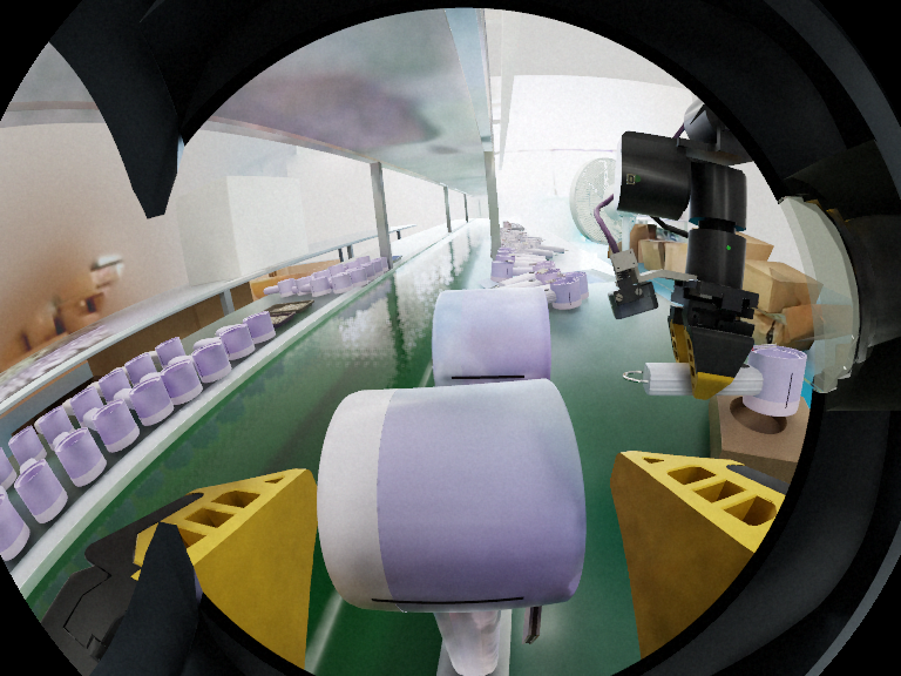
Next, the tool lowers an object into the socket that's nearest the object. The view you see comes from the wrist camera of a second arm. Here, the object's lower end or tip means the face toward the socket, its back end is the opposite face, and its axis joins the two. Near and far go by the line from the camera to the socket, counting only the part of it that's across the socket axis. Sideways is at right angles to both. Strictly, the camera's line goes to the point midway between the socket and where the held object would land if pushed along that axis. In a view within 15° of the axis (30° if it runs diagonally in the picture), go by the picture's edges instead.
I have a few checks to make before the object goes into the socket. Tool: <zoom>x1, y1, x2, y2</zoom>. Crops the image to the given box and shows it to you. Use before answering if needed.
<zoom>660, 290, 830, 460</zoom>
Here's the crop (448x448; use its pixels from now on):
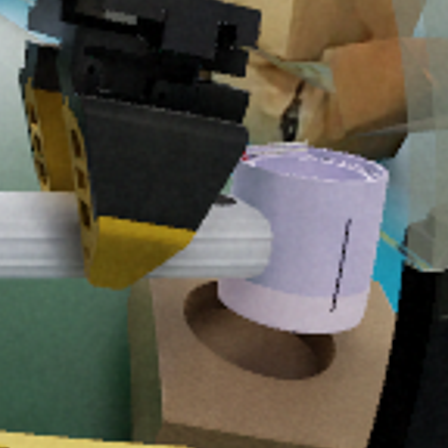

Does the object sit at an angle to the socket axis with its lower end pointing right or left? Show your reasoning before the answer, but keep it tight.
Lower end at (289, 304)
50 mm back along its center line: (310, 172)
If it were straight, that would be at (327, 182)
The difference has a component of 18.5 px left
At about 2.45 px/mm, that's 18.5 / 2.45 = 7.6 mm
Its back end leans asin(7.6 / 50) = 9° that way, so its lower end points right
So: Right

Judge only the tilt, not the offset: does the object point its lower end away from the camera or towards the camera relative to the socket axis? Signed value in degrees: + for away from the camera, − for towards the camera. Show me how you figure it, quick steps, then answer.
If it were straight, the object would be seen about 64° from end-on
It's seen about 72° from end-on
Its back end leans 72 - 64 = 8° away from the camera, so its lower end points towards the camera
So: -8

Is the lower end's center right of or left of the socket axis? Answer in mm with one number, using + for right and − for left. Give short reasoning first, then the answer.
Lower end at (289, 304), socket at (260, 326)
Gap along the axis ≈ 11.2 mm
Pushed straight in, it lands at (280, 329)
Its miss has a component of 20.1 px right
Scale that way ≈ 2.31 px/mm
Offset = 20.1 / 2.31 = 8.7 mm
So: +8.7
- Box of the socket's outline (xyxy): [183, 280, 335, 379]
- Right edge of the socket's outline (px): (335, 356)
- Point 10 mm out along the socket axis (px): (268, 303)
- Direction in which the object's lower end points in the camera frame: [0.06, 0.98, 0.17]
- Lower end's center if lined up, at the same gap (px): (269, 301)
